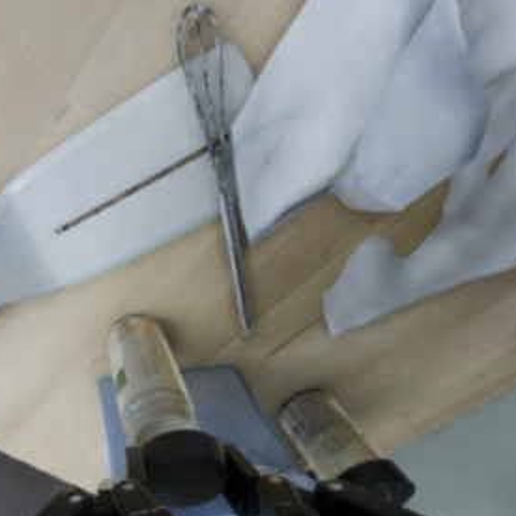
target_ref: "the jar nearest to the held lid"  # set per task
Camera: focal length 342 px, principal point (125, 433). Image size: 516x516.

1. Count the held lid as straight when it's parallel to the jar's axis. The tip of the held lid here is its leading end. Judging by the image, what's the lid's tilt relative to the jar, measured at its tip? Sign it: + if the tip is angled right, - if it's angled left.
6.8°

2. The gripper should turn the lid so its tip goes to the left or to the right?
So the tip goes to the left.

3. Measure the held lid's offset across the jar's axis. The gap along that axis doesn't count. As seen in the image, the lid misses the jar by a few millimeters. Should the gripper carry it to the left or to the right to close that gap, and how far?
To the left, 4 mm

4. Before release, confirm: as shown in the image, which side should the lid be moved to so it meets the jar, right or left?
Left

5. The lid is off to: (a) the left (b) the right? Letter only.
b
